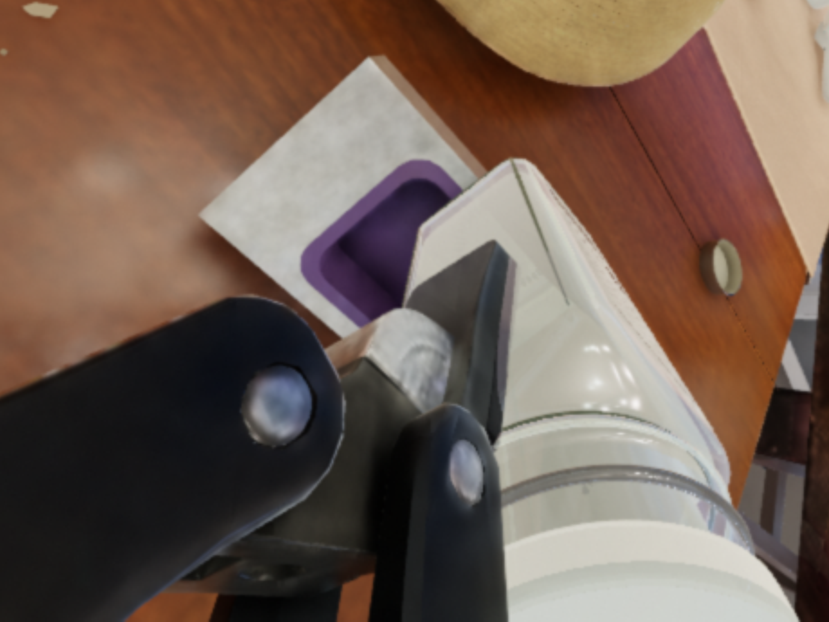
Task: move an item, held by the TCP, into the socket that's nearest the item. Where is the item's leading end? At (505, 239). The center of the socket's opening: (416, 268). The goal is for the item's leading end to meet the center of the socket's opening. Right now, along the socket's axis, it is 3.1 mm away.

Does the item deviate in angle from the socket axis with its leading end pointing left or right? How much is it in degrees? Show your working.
Leading end at (505, 239)
50 mm back along its center line: (528, 343)
If it were straight, that would be at (535, 337)
The difference has a component of 7.2 px left
At about 4.82 px/mm, that's 7.2 / 4.82 = 1.5 mm
Its back end leans asin(1.5 / 50) = 2° that way, so its leading end points right
=> right, 2 deg
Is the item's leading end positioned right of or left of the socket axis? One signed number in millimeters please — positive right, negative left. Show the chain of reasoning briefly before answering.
Leading end at (505, 239), socket at (416, 268)
Gap along the axis ≈ 3.1 mm
Pushed straight in, it lands at (504, 235)
Its miss has a component of 89.8 px right
Scale that way ≈ 3.15 px/mm
Offset = 89.8 / 3.15 = 28.5 mm
=> +28.5
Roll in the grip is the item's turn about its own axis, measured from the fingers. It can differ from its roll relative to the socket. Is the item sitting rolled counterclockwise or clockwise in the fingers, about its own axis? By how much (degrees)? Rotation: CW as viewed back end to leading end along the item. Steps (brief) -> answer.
Across its leading end, its midline runs from (453, 277) to (560, 199)
Square in the fingers, that would run from (453, 277) to (560, 199)
So it's rolled about 0°
=> 0 deg
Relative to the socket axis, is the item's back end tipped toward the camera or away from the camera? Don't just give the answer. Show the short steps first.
If it were straight, the item would be seen about 25° from end-on
It's seen about 26° from end-on
Its back end leans 26 - 25 = 1° away from the camera, so its leading end points toward the camera
=> away
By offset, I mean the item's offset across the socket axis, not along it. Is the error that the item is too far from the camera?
No
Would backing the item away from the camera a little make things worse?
No
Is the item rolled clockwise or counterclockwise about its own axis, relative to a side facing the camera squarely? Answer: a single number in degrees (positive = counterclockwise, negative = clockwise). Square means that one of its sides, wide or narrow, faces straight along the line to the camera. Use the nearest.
+26
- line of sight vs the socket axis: 27 deg
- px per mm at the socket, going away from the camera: 2.8
